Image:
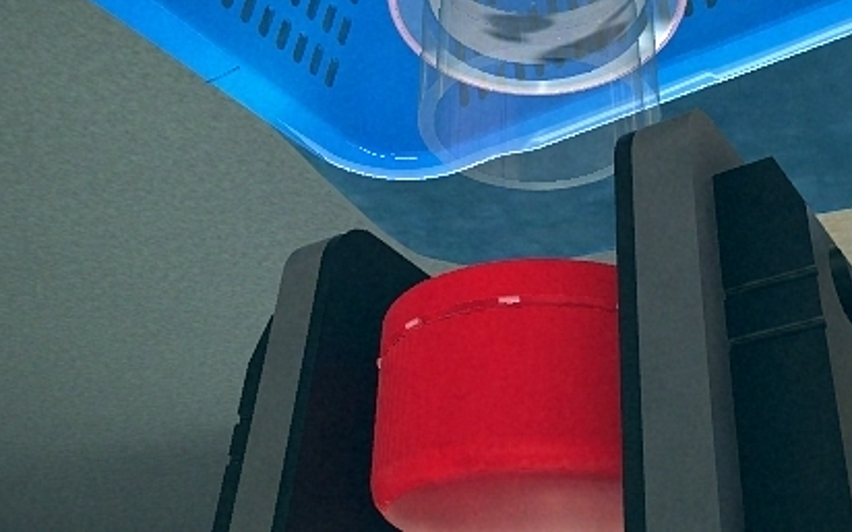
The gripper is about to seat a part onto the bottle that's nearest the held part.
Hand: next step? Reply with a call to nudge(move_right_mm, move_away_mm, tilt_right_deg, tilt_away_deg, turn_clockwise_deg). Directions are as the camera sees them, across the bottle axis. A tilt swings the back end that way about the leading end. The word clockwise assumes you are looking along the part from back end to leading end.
nudge(-0.5, -2.8, 1, 1, 0)
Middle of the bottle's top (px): [538, 125]
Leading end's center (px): [547, 337]
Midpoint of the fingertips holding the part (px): [530, 287]
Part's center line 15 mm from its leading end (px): [546, 498]
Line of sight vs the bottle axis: 54 degrees
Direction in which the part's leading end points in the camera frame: [0.02, -0.85, 0.53]
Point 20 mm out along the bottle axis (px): [541, 301]
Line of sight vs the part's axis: 65 degrees
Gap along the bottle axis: 22.4 mm
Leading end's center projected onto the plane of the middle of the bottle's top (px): [544, 140]
